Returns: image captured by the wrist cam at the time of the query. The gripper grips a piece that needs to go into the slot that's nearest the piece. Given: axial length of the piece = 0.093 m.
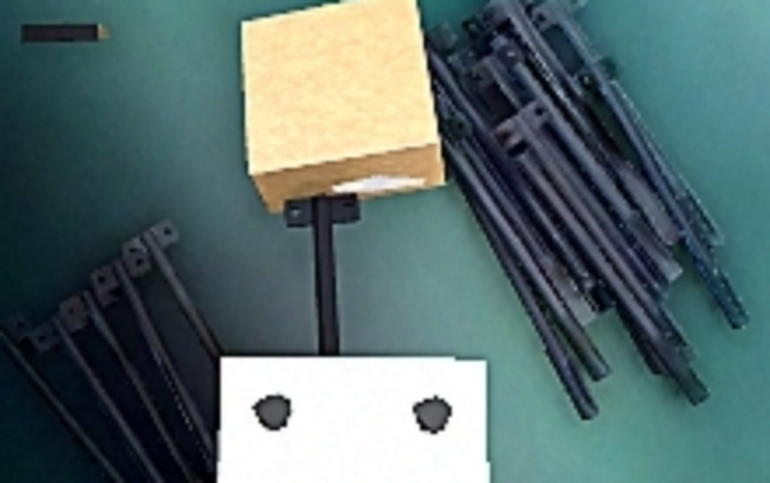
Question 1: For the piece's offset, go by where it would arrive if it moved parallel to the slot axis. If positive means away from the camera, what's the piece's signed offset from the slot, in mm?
-2.6 mm

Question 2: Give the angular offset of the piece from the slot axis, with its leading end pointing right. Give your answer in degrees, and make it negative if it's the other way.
+2

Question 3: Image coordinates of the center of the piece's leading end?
[321, 196]

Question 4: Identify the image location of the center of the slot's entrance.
[377, 183]

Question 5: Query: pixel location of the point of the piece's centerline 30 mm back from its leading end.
[327, 309]

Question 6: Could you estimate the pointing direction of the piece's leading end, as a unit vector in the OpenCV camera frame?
[-0.02, -0.88, 0.48]

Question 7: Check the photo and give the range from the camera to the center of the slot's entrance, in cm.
22.6 cm

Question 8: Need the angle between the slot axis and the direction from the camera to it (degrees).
60°

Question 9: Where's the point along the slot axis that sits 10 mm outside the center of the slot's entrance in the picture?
[381, 219]

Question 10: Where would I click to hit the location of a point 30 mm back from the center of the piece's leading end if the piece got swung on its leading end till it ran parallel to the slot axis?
[331, 309]

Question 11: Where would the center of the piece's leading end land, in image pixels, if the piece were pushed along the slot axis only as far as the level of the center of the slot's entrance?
[319, 184]

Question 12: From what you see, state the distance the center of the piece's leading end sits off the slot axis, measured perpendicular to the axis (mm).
14.3 mm
